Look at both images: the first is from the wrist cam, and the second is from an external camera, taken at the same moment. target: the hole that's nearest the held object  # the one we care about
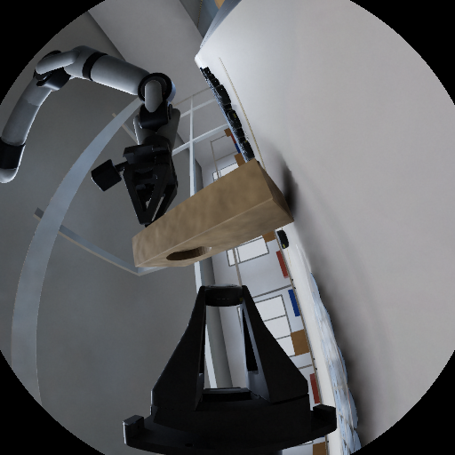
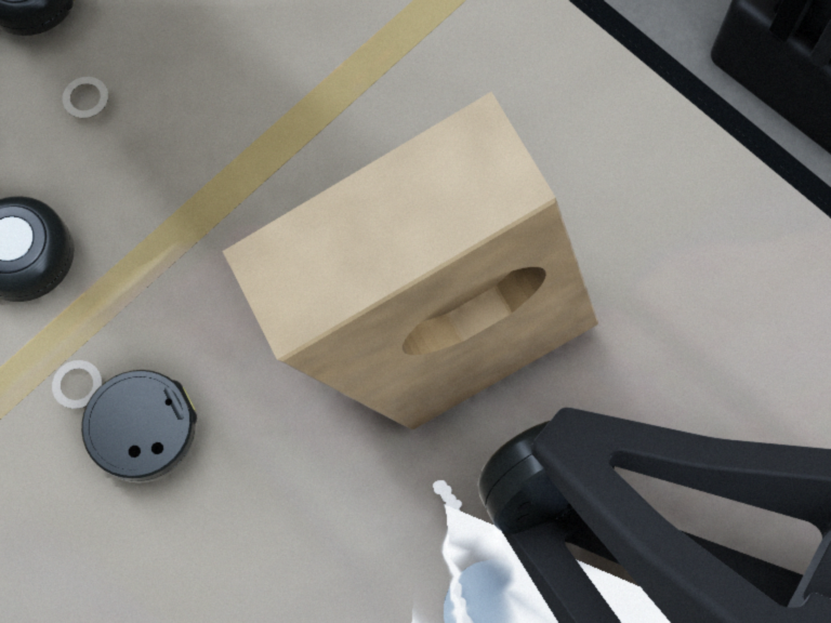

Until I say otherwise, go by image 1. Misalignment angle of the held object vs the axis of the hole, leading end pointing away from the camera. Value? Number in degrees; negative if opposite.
-8
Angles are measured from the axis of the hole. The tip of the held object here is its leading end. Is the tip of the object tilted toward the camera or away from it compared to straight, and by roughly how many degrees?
Toward the camera, 8°
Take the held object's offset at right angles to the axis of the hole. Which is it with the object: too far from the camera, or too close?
Too close to the camera, 7.0 mm.
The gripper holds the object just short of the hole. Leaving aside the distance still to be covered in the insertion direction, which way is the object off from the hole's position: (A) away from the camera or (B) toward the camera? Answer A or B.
B
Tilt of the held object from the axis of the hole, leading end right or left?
Right
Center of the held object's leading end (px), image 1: (222, 284)
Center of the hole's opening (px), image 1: (189, 254)
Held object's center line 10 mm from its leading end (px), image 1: (222, 298)
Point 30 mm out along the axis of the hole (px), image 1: (198, 293)
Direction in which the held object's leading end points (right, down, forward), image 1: [-0.02, -0.97, 0.22]
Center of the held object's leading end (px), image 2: (529, 449)
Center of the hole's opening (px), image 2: (474, 312)
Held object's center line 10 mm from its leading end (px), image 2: (550, 485)
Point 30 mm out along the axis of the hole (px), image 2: (543, 434)
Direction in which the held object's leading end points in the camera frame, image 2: [-0.42, -0.73, 0.53]
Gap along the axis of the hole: 28.5 mm
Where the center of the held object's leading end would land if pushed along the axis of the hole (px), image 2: (468, 340)
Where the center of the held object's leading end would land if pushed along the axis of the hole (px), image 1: (212, 246)
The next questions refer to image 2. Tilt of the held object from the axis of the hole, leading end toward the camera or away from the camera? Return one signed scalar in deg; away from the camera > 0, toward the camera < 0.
+16
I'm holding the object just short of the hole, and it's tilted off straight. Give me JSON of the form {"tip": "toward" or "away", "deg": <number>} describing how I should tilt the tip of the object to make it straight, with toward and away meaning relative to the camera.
{"tip": "toward", "deg": 16}
